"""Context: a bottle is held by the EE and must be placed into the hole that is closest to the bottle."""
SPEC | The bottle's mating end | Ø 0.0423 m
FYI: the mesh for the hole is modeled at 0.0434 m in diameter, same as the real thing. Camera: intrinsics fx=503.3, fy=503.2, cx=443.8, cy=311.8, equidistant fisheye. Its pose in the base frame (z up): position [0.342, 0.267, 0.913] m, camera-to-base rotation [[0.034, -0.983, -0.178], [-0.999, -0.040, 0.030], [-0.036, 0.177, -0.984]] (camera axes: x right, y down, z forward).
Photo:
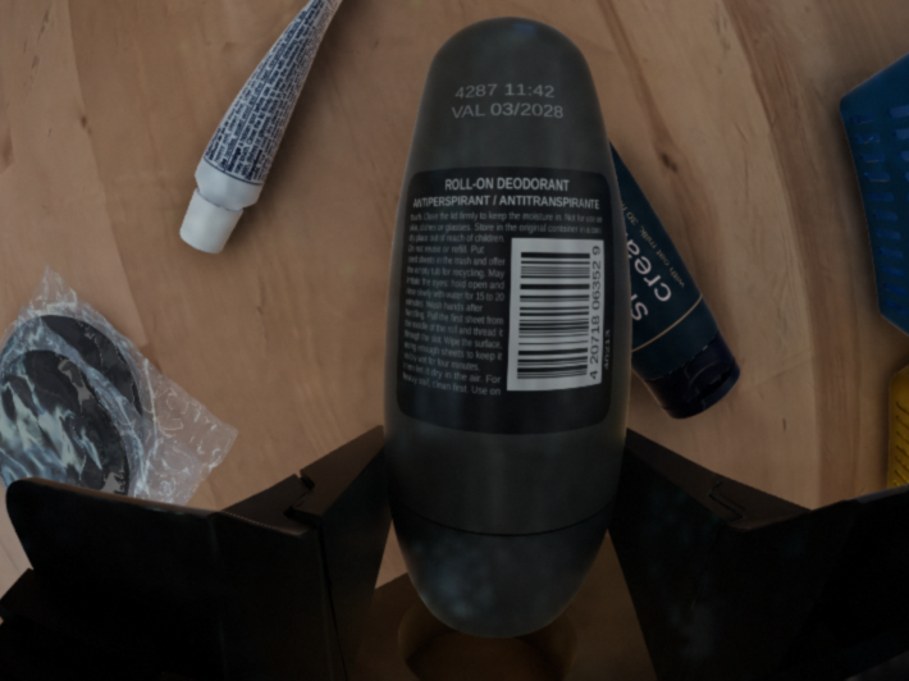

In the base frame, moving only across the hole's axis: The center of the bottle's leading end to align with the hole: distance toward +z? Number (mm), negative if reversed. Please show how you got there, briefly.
Move to the right ≈ 0.1 mm, along [-0.02, -0.99, 0.14]
Move further from the camera ≈ 3.3 mm, along [0.00, -0.14, -0.99]
z: 0.1 × 0.14 + 3.3 × -0.99 = -3.3 mm
=> -3.3
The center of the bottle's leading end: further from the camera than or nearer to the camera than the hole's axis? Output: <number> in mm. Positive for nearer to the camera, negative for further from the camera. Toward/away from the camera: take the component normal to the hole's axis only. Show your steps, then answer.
Leading end at [495, 592], hole at [488, 636]
Gap along the axis ≈ 18.1 mm
Pushed straight in, it lands at [486, 645]
Its miss has a component of 9.7 px nearer to the camera
Scale that way ≈ 2.89 px/mm
Offset = 9.7 / 2.89 = 3.4 mm
=> 3.4
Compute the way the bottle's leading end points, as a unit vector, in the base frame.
[-1.00, -0.03, 0.03]
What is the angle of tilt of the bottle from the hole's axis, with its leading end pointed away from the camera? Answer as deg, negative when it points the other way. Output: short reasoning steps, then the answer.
If it were straight, the bottle would be seen about 48° from end-on
It's seen about 50° from end-on
Its tail end leans 50 - 48 = 2° further from the camera, so its leading end points nearer to the camera
=> -2
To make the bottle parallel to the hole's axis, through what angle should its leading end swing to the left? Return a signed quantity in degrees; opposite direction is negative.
3
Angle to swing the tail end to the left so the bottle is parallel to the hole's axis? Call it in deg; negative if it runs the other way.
-3
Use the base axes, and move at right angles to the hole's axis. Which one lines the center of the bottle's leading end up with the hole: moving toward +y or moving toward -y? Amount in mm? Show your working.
Move to the right ≈ 0.1 mm, along [-0.02, -0.99, 0.14]
Move further from the camera ≈ 3.3 mm, along [0.00, -0.14, -0.99]
y: 0.1 × -0.99 + 3.3 × -0.14 = -0.6 mm
=> -y, 0.6 mm
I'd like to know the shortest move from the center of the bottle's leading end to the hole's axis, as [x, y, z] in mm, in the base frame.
[0.0, -0.6, -3.3]
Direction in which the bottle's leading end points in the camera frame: [0.00, 0.99, 0.15]
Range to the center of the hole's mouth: 13.0 cm
